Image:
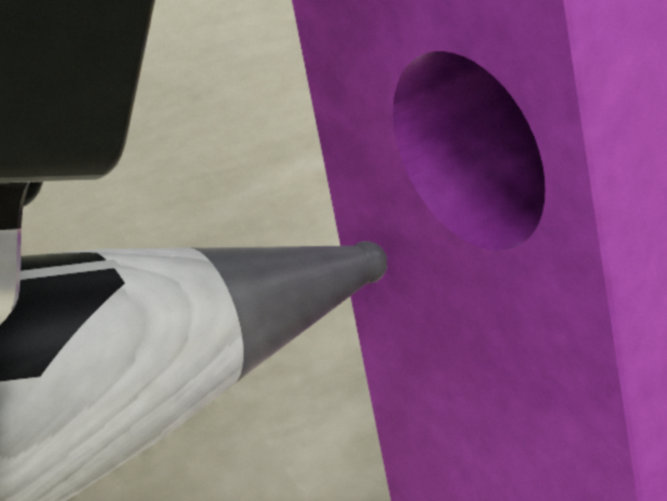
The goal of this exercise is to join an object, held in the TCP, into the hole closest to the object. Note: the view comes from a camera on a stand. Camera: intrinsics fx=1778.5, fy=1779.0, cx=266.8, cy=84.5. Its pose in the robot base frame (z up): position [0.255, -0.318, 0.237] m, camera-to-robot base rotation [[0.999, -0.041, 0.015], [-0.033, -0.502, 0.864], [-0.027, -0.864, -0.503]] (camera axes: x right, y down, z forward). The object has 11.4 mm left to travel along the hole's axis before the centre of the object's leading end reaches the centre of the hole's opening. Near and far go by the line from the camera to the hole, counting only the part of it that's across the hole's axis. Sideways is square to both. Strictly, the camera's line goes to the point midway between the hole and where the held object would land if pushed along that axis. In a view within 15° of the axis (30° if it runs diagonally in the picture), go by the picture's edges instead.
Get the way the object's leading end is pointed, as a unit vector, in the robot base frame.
[0.87, 0.49, -0.05]
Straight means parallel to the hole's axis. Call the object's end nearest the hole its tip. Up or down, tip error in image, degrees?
Down 8°
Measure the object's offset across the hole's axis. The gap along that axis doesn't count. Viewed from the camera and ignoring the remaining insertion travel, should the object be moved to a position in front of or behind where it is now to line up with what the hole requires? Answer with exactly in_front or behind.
in_front
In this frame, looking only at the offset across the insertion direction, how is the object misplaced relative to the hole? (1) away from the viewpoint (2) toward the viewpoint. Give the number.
1
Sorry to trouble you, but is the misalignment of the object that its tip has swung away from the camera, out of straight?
No
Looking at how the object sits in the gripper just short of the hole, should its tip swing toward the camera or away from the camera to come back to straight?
Its tip should swing 4° away from the camera.
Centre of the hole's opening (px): (465, 151)
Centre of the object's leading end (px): (383, 256)
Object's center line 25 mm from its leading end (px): (232, 308)
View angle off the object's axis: 60°
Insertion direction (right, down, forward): [0.77, -0.34, 0.54]
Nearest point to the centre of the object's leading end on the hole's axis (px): (406, 182)
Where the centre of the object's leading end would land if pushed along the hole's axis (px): (441, 225)
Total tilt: 9°
